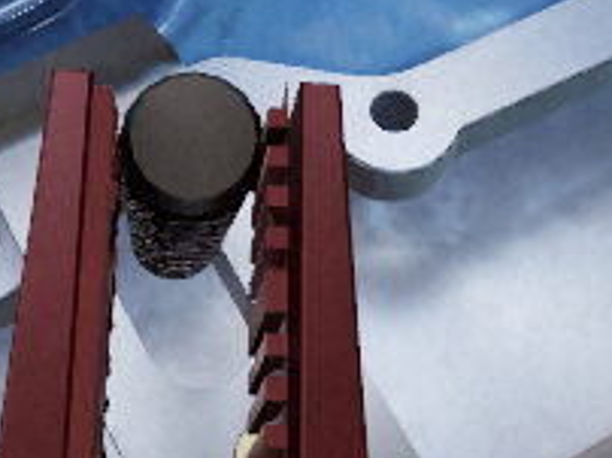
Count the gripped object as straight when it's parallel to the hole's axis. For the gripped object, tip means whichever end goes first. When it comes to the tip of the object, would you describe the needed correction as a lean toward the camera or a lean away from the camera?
Toward
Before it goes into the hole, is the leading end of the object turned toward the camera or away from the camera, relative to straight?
away
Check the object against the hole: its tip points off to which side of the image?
Left
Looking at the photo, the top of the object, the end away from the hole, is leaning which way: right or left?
right
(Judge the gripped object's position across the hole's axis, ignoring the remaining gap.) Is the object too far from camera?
Yes
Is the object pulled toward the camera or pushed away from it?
pushed
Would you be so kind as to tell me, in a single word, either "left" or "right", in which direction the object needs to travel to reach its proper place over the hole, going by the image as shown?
left
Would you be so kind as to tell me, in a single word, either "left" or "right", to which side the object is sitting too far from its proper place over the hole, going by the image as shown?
right
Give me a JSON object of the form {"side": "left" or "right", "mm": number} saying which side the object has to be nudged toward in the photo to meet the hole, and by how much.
{"side": "left", "mm": 3}
